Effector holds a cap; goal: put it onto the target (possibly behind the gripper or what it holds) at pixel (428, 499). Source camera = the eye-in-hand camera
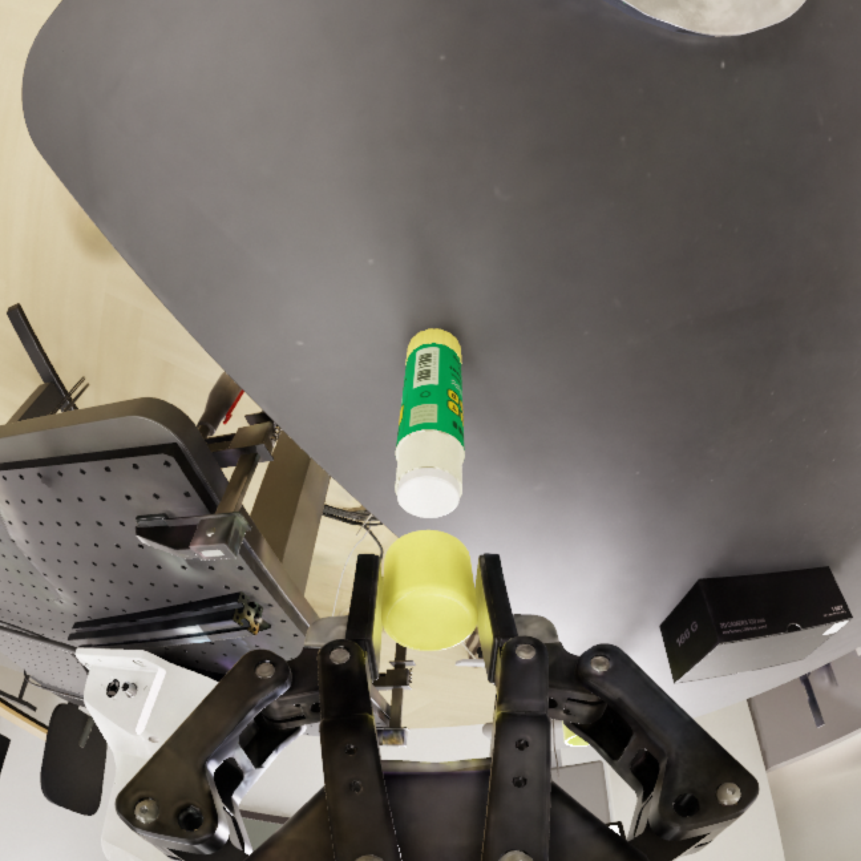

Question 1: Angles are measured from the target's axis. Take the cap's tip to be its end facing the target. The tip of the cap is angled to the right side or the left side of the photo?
It is angled to the left side.
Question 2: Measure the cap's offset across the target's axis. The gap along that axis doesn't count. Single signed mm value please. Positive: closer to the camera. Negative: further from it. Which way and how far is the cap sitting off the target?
-1.5
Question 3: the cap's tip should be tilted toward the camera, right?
yes
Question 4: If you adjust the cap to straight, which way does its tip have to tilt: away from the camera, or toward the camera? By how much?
Toward the camera, 16 degrees
